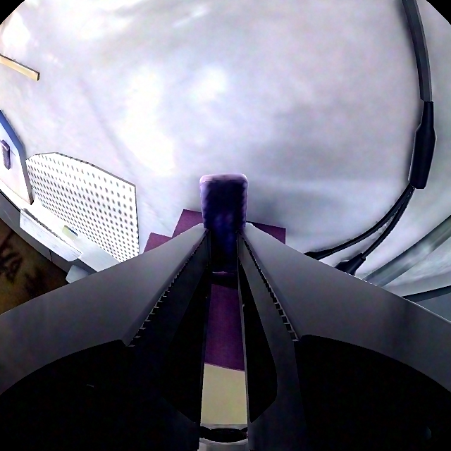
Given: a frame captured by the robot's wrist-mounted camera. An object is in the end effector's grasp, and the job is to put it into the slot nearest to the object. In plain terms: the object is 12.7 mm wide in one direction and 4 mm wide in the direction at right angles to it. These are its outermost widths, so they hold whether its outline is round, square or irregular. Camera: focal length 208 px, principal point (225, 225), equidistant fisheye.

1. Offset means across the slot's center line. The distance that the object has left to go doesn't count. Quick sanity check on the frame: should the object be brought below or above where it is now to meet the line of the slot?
Below

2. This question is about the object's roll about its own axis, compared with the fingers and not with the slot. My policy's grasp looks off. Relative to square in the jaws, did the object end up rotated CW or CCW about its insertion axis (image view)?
CCW

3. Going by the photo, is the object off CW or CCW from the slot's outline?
It's off 17° CCW.

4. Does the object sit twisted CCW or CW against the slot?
It sits twisted 17° CCW.

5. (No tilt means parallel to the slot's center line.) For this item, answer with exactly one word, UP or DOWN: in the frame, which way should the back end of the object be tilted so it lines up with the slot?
DOWN
